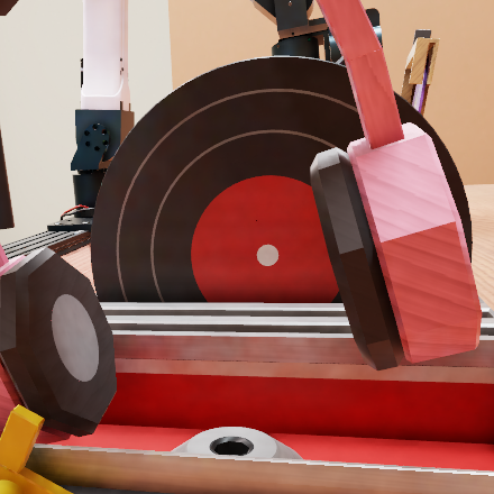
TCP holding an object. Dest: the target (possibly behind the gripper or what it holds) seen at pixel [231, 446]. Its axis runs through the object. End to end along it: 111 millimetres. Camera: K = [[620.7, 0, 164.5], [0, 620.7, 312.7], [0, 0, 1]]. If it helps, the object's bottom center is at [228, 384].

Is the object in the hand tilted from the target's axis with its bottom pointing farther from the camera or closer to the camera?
Farther
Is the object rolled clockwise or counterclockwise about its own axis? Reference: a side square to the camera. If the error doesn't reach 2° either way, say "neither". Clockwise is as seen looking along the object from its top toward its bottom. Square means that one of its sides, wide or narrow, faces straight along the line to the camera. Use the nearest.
Clockwise
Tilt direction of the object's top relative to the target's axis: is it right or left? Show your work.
Bottom at [228, 384]
50 mm back along its center line: [152, 187]
If it were straight, that would be at [221, 171]
The difference has a component of 68.5 px left
At about 4.61 px/mm, that's 68.5 / 4.61 = 14.9 mm
Its top leans asin(14.9 / 50) = 17° that way, so its bottom points right
Final answer: Left
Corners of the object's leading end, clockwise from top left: [53, 407], [459, 309], [482, 351], [22, 452]
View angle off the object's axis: 64°
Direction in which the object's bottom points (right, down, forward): [0.36, 0.88, 0.31]
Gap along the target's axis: 16.5 mm
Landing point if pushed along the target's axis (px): [230, 447]
